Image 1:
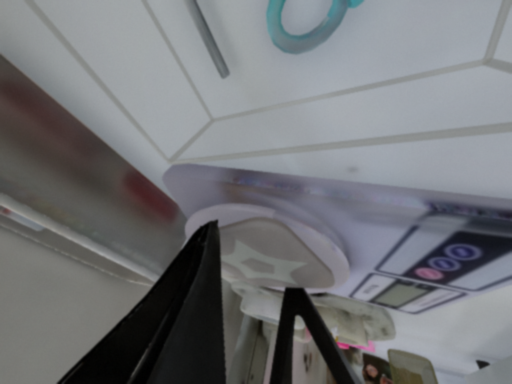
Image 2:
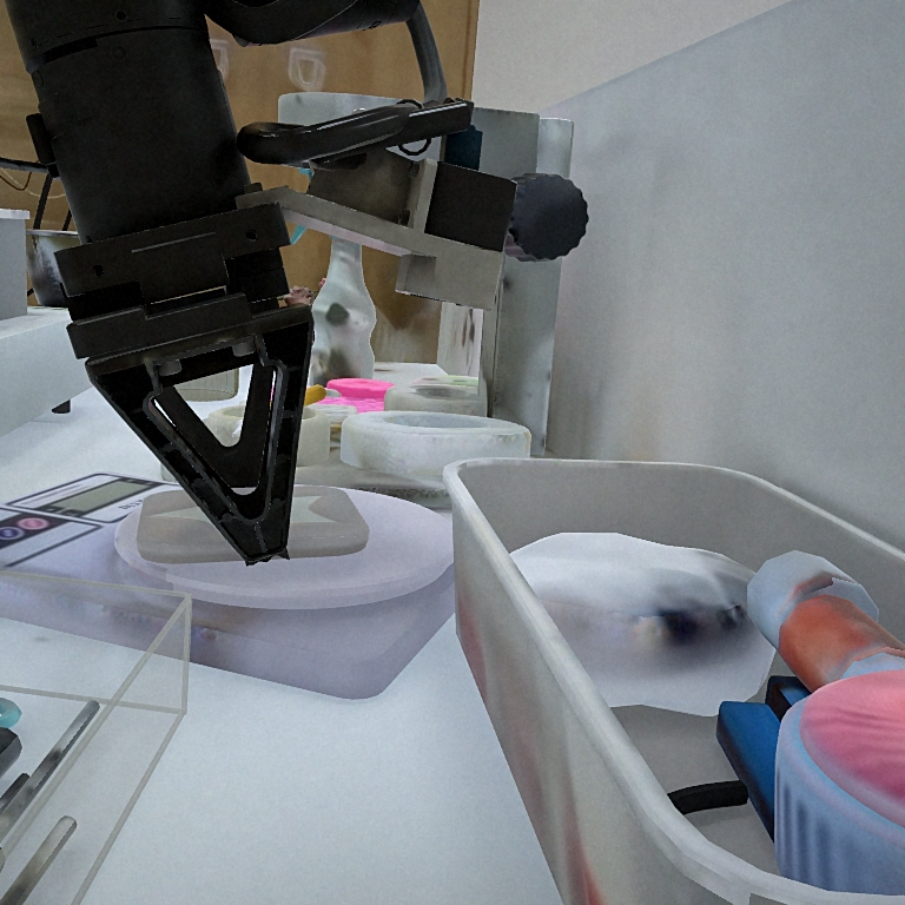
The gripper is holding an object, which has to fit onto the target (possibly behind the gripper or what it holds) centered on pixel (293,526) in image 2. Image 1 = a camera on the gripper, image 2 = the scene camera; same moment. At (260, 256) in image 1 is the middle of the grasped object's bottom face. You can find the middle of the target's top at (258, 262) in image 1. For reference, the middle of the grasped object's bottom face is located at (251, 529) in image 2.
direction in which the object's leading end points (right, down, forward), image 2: [-0.03, 0.98, 0.18]
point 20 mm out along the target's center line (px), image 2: (294, 474)

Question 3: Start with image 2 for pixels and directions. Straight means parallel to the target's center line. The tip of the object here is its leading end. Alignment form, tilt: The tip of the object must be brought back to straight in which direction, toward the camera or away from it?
The tip must be brought back 2° away from the camera.

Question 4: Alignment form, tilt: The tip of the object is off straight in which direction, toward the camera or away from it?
The tip is off straight by 2° toward the camera.

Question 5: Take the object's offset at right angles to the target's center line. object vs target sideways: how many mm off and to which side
15 mm, left
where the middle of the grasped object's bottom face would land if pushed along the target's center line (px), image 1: (262, 250)

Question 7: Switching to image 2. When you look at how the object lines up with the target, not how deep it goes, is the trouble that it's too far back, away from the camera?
No

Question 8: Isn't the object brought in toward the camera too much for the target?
Yes
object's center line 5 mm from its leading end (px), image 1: (258, 264)

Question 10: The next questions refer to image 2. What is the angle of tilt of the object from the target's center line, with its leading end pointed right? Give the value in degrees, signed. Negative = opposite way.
2
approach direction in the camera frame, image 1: [0.27, -0.69, 0.67]
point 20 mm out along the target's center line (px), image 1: (251, 290)
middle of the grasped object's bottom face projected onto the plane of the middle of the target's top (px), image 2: (251, 541)
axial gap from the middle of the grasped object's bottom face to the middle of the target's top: 4 mm
